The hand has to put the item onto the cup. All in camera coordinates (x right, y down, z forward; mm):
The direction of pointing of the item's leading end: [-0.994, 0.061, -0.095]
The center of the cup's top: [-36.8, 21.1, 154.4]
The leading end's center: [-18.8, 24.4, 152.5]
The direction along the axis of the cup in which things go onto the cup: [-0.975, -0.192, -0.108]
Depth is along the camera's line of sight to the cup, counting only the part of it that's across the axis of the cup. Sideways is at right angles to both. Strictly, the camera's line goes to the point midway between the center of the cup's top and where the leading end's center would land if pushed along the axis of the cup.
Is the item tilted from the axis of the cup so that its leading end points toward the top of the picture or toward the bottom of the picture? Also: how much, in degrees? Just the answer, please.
Down, 14°
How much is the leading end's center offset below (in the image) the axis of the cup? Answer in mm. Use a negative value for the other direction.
0.5
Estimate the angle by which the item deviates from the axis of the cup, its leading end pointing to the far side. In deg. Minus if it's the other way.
3
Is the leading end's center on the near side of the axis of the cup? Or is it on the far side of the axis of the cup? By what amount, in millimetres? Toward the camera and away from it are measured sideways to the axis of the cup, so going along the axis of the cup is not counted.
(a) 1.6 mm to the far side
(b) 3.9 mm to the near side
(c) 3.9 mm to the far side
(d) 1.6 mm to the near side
b
